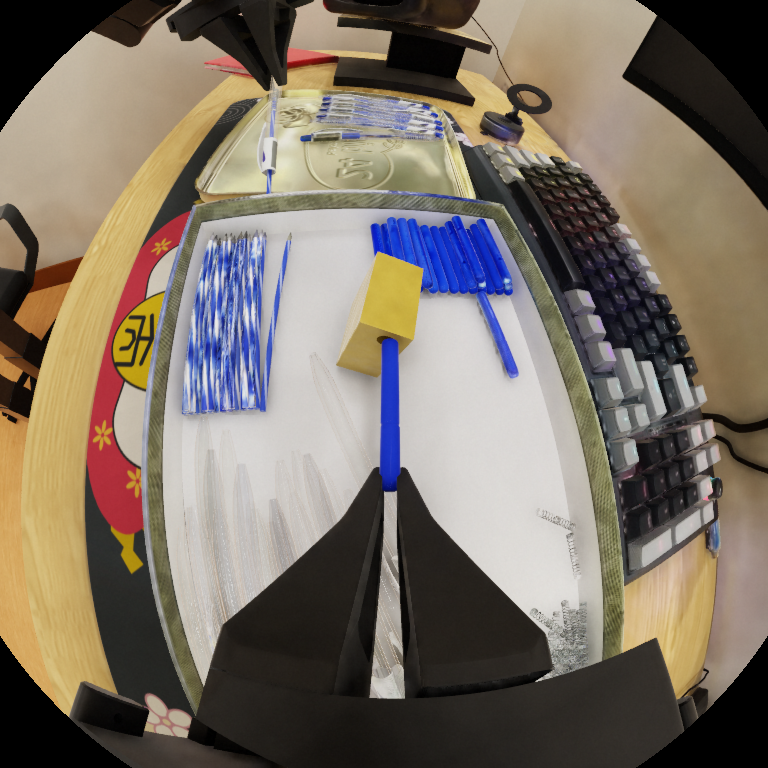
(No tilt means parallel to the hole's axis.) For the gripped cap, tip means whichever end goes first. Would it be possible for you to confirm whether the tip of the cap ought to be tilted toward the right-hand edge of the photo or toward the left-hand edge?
It ought to be tilted toward the right-hand edge.
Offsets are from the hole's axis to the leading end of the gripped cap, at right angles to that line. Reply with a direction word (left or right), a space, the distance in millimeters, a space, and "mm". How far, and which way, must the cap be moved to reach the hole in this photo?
left 1.7 mm
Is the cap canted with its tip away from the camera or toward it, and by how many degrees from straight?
Tip away from the camera, 6.5°
